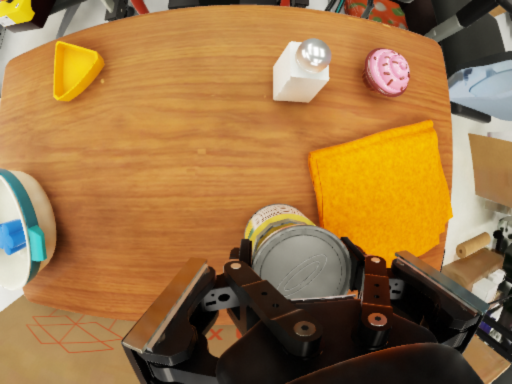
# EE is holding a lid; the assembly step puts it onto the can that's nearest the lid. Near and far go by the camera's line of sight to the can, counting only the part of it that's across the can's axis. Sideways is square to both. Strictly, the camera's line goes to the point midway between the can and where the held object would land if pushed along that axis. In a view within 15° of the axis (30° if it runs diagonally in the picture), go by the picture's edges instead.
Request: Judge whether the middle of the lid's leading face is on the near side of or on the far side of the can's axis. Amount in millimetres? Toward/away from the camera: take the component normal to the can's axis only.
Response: 0.7 mm to the near side
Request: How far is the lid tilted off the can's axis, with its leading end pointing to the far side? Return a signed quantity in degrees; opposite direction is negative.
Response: 11
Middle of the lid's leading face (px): (299,271)
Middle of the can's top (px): (288,256)
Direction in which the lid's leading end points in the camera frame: [-0.01, 0.05, 1.00]
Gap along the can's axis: 30.1 mm
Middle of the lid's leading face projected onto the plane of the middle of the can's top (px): (289,254)
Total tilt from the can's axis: 12 deg
